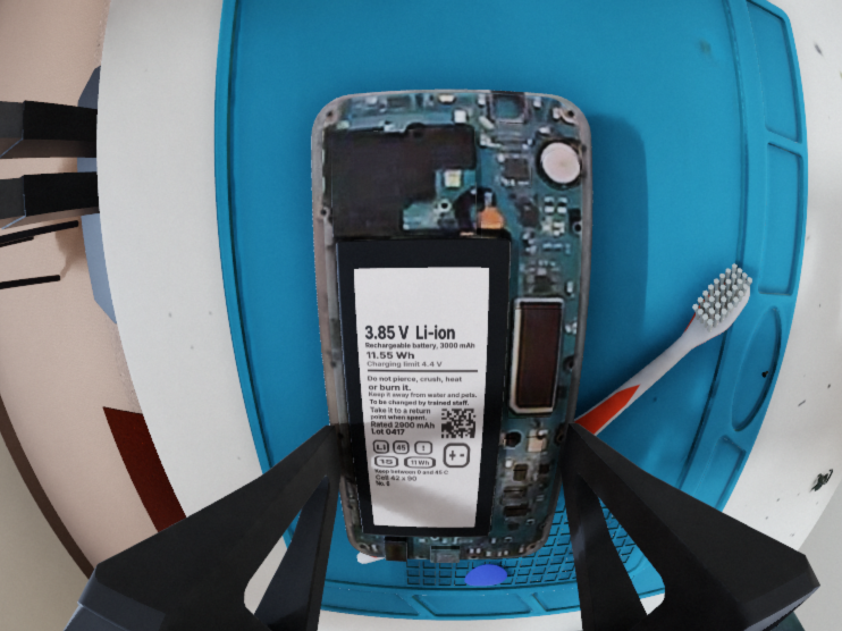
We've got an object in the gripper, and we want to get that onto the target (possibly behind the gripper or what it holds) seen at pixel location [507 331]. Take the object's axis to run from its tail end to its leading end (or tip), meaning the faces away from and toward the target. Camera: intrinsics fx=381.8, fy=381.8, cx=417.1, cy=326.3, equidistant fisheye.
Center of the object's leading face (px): (453, 372)
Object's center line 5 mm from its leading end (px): (454, 380)
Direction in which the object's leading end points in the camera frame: [0.06, -0.26, 0.96]
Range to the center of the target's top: 12.4 cm
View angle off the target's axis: 21°
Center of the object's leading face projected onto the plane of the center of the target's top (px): (451, 340)
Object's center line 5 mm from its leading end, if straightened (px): (454, 381)

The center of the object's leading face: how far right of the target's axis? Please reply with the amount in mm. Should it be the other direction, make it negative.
-18

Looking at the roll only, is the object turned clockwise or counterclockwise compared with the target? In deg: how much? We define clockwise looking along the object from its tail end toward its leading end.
Counterclockwise, 1°

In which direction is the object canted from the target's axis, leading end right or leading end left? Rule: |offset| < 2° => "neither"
neither
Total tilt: 3°
